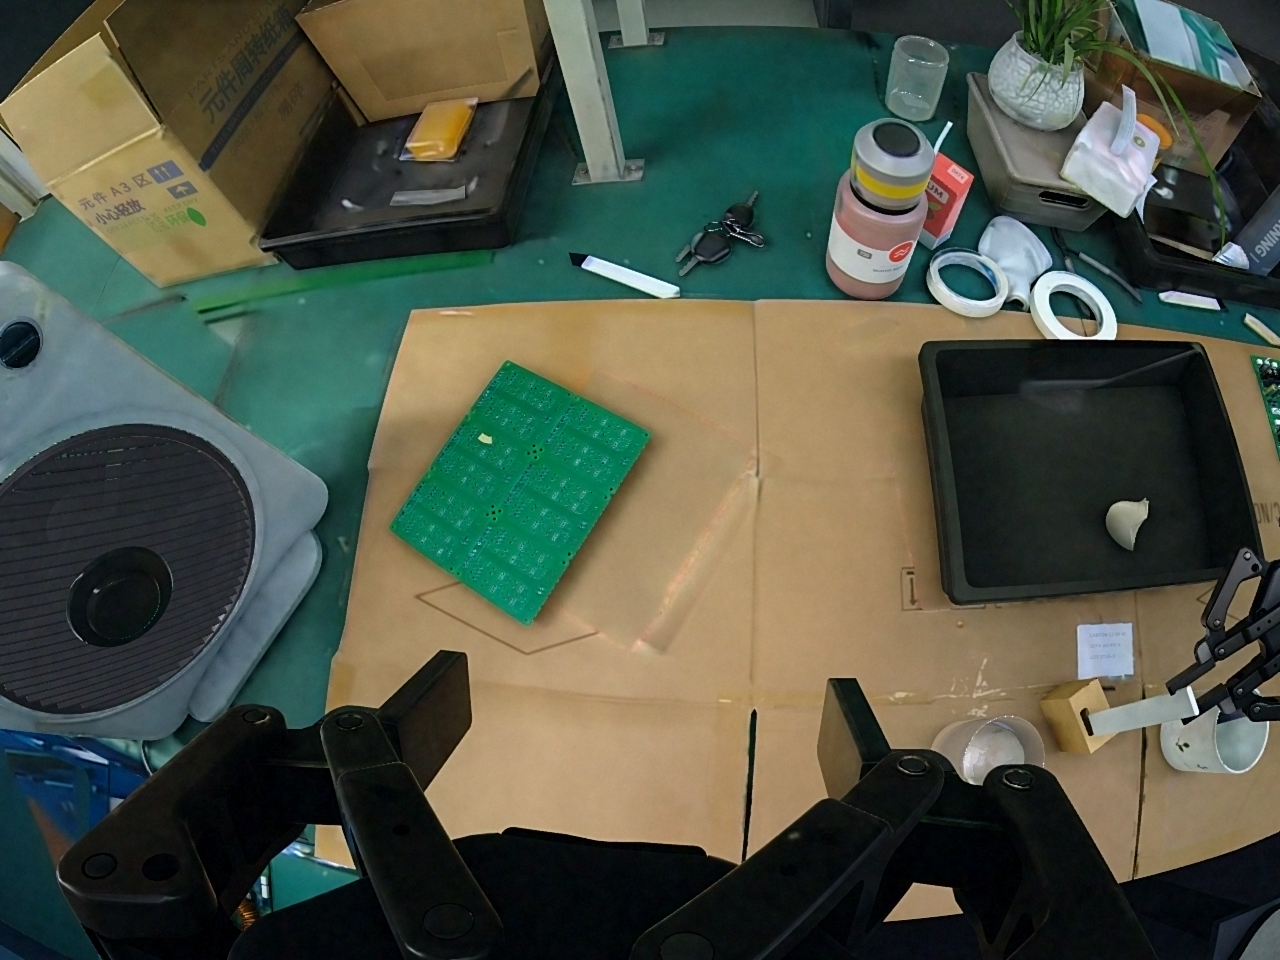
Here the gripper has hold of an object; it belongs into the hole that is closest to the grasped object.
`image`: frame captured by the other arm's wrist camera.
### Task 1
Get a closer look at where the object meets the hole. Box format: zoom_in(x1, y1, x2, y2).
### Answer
zoom_in(1040, 690, 1140, 790)
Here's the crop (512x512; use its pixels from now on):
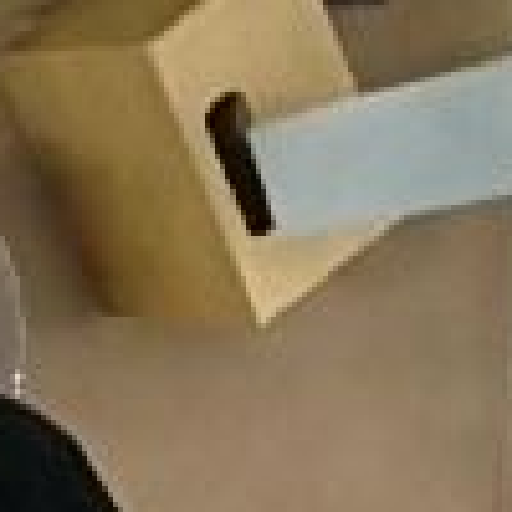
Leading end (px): (271, 180)
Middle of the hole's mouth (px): (246, 164)
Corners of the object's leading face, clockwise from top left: (245, 128), (264, 119), (296, 231), (277, 240)
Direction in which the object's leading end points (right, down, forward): [0.19, 0.44, 0.88]
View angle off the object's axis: 29°
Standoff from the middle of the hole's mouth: 4.1 mm
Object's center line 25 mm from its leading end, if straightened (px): (351, 179)
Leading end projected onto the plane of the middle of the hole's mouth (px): (258, 180)
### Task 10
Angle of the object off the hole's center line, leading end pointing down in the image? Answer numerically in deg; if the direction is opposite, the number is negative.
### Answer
6
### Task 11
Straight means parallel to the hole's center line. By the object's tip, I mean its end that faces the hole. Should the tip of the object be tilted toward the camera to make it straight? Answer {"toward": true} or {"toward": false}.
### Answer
{"toward": true}
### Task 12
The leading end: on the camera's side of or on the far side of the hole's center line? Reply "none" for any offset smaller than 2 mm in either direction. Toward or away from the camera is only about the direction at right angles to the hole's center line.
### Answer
Far side
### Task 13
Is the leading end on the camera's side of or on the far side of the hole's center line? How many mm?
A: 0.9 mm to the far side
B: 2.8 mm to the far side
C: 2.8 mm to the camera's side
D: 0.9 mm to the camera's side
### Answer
B
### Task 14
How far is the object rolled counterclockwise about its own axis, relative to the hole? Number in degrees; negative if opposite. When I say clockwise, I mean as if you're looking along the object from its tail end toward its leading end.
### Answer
-11
